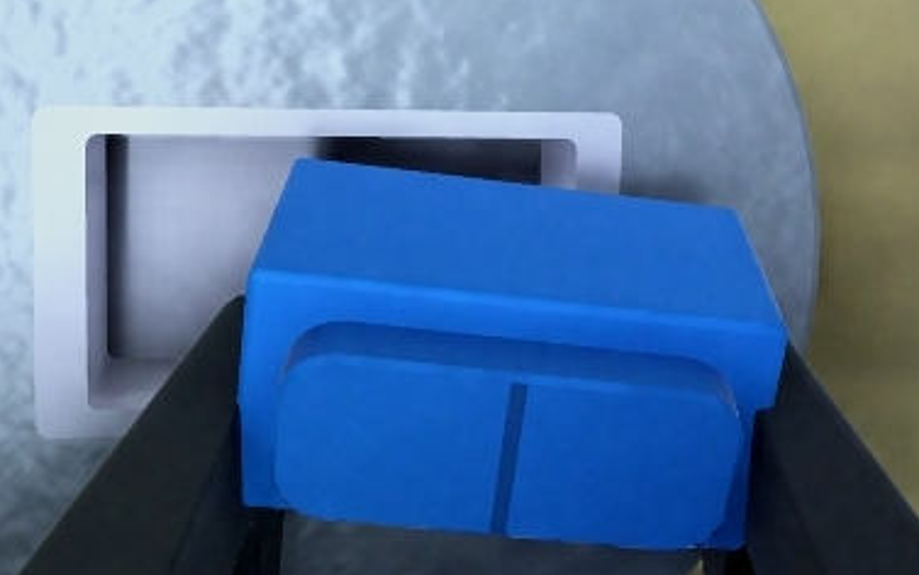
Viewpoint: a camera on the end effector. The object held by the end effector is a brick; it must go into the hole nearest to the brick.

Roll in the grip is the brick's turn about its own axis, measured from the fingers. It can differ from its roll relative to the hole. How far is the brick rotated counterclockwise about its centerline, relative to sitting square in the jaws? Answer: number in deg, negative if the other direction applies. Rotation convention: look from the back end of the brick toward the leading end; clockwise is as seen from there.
-6

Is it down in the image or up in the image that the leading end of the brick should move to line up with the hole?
Down

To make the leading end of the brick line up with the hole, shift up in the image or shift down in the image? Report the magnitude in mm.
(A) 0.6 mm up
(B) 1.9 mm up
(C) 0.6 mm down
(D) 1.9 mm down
C

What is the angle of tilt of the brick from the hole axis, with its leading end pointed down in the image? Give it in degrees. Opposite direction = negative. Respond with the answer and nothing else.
-12

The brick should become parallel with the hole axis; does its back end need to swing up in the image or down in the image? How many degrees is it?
Up, 12°

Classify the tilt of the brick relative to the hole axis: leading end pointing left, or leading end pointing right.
Right

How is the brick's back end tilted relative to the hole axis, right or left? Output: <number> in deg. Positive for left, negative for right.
9

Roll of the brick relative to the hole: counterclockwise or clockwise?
Clockwise

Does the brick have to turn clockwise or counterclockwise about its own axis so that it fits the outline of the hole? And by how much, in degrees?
Counterclockwise, 5°

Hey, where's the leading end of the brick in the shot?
(506, 283)

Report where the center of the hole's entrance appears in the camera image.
(339, 270)

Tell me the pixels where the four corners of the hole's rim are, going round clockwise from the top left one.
(85, 133), (577, 138), (568, 394), (87, 410)

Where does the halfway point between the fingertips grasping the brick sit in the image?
(498, 356)

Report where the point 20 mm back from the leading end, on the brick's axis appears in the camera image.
(507, 425)

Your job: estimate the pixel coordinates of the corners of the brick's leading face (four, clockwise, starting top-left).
(293, 155), (740, 208), (702, 400), (276, 356)

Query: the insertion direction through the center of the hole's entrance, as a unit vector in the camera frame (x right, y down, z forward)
[-0.23, -0.13, 0.96]

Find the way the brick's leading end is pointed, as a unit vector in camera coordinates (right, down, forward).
[-0.07, -0.33, 0.94]

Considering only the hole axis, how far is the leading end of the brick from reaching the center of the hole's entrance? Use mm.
Hard to tell when looking along the axis: roughly 4 to 16 mm. A side view would settle it.

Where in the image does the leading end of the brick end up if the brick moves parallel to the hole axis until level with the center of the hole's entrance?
(485, 256)
